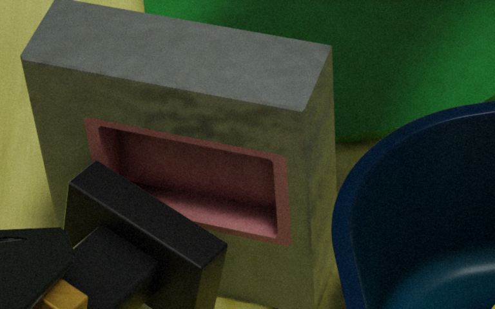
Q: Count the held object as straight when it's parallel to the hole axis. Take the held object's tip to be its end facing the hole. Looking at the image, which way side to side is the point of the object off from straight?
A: Right
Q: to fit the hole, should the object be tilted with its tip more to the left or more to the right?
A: left
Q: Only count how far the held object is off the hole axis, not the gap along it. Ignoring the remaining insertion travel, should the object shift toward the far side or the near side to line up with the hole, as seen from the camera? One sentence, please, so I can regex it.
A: It should shift toward the near side.
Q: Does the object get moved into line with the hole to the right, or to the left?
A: right
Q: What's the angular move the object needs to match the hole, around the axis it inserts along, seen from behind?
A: 10.4 degrees counterclockwise
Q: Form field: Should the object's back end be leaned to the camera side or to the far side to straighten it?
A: The back end should be leaned 1.7° to the far side.
